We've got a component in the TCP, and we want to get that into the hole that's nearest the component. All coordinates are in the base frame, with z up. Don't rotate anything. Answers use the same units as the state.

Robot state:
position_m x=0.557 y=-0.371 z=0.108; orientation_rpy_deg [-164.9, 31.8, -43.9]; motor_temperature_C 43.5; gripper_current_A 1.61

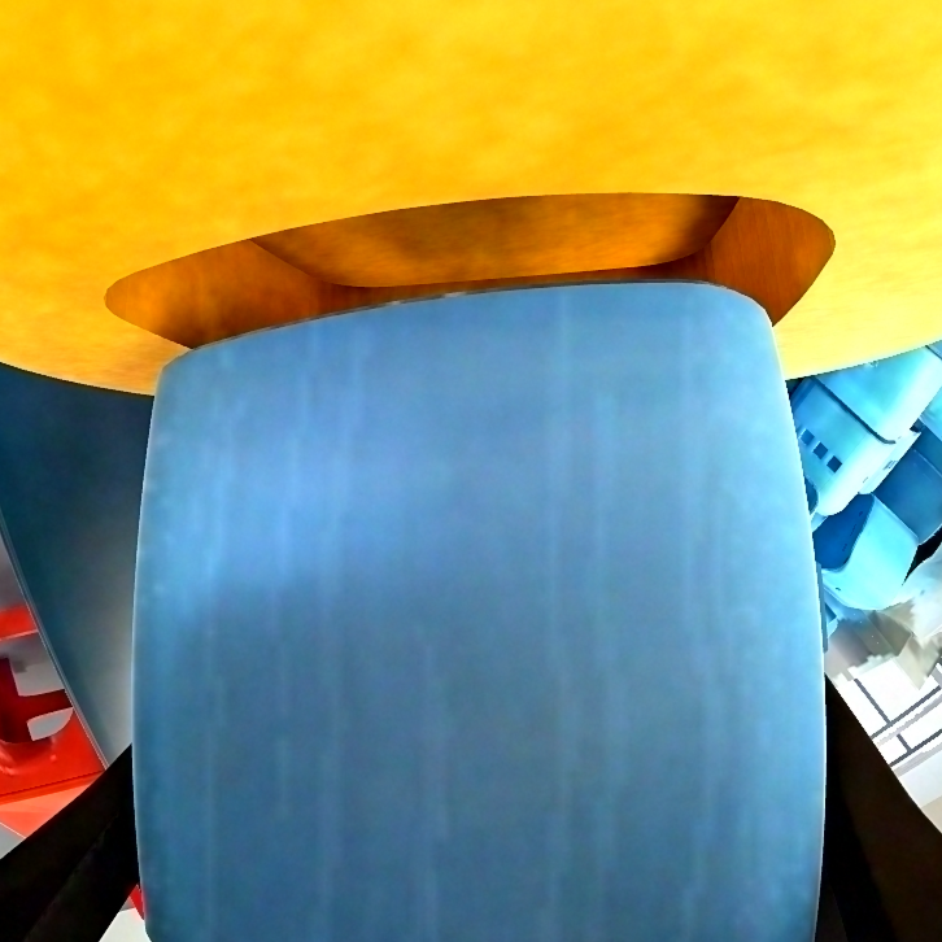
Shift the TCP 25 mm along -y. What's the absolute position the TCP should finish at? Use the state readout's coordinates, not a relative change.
x=0.557 y=-0.396 z=0.108
